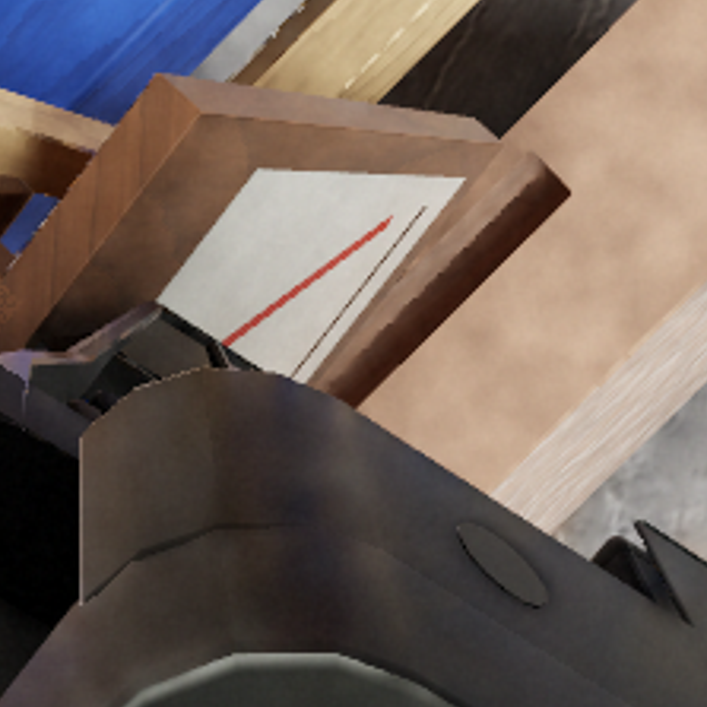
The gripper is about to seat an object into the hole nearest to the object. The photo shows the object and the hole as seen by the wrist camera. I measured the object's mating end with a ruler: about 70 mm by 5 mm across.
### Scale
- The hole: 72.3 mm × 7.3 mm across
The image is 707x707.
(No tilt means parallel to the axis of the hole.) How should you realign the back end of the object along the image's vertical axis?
Tilt it up

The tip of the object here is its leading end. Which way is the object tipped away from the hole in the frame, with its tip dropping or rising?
rising

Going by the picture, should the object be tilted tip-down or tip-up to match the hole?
tip-down

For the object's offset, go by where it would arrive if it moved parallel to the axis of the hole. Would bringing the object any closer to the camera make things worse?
No

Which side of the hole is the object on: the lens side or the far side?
the far side

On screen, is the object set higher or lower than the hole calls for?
higher

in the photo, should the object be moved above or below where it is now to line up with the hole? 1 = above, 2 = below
2

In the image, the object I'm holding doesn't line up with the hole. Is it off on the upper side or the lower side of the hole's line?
upper

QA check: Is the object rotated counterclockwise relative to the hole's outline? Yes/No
Yes

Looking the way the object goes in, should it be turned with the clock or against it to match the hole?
With it
